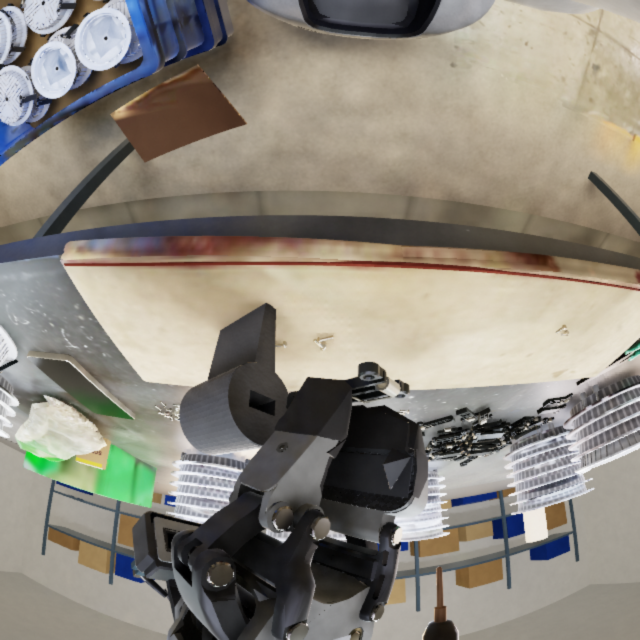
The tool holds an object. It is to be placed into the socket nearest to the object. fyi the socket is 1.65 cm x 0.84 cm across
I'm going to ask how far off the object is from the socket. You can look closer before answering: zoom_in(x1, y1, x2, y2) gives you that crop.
zoom_in(220, 320, 410, 510)
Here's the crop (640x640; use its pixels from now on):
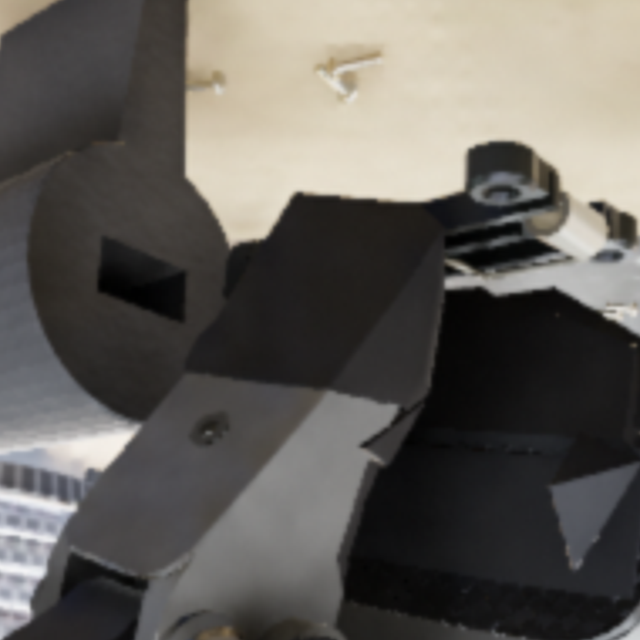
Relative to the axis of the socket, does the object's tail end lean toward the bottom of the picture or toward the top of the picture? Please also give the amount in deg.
5 degrees down
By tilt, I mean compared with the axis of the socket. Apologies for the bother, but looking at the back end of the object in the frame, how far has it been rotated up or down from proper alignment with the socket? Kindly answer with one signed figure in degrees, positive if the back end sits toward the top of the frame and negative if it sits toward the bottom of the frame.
-5°
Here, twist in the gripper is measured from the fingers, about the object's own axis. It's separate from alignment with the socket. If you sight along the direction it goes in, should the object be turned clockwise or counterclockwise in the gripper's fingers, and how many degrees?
Clockwise, 7 degrees
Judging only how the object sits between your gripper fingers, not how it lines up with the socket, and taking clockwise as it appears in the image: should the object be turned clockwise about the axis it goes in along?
Yes
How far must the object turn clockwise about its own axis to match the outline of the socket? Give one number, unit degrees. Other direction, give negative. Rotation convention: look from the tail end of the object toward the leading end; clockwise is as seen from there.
1
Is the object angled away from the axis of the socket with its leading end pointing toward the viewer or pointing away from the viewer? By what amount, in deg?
4 degrees away
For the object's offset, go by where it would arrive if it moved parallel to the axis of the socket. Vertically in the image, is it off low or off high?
Low
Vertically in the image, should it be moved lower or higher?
Higher
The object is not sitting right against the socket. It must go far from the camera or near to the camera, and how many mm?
Near to the camera, by 2.3 mm.
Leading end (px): (262, 286)
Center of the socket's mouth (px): (143, 280)
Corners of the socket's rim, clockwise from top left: (102, 234), (186, 271), (183, 324), (97, 290)
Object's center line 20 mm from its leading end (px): (382, 264)
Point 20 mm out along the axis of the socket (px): (246, 247)
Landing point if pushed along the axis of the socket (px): (166, 314)
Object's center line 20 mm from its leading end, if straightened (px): (383, 249)
